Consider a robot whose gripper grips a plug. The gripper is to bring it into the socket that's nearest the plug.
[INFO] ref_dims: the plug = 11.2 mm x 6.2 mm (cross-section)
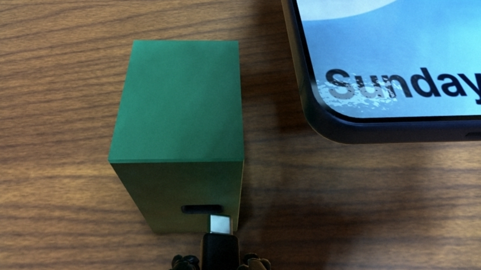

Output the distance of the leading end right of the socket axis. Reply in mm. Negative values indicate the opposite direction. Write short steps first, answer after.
Leading end at (219, 214), socket at (202, 209)
Gap along the axis ≈ 2.5 mm
Pushed straight in, it lands at (219, 207)
Its miss has a component of 17.2 px right
Scale that way ≈ 3.03 px/mm
Offset = 17.2 / 3.03 = 5.7 mm
Answer: 5.7
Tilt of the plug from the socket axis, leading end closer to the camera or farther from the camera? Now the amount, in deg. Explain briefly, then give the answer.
Leading end at (219, 214)
10 mm back along its center line: (219, 244)
If it were straight, that would be at (219, 246)
The difference has a component of 1.6 px closer to the camera
At about 0.87 px/mm, that's 1.6 / 0.87 = 1.8 mm
Its back end leans asin(1.8 / 10) = 10° that way, so its leading end points farther from the camera
Answer: farther, 10°
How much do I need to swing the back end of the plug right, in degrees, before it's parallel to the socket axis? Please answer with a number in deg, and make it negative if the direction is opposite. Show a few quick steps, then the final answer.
Leading end at (219, 214)
10 mm back along its center line: (219, 244)
If it were straight, that would be at (219, 246)
The difference has a component of 0.2 px left
At about 3.28 px/mm, that's 0.2 / 3.28 = 0.1 mm
Its back end leans asin(0.1 / 10) = 1° that way, so its leading end points right
Answer: 1
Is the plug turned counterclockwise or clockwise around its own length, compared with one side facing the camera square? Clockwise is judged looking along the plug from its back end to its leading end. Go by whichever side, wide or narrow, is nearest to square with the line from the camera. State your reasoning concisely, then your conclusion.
Across its leading end, its midline runs from (207, 213) to (231, 216)
Square to the camera, that would run from (207, 214) to (232, 214)
So it's rolled about 14° clockwise
Answer: clockwise
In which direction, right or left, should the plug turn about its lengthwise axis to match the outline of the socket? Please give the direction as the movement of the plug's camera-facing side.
left
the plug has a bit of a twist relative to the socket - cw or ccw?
cw
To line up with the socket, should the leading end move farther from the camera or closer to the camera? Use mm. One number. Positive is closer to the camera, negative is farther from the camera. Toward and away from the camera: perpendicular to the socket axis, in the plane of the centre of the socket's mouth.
-1.7
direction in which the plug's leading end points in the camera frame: [-0.05, -0.72, 0.69]
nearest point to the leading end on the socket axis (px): (202, 216)
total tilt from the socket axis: 10°
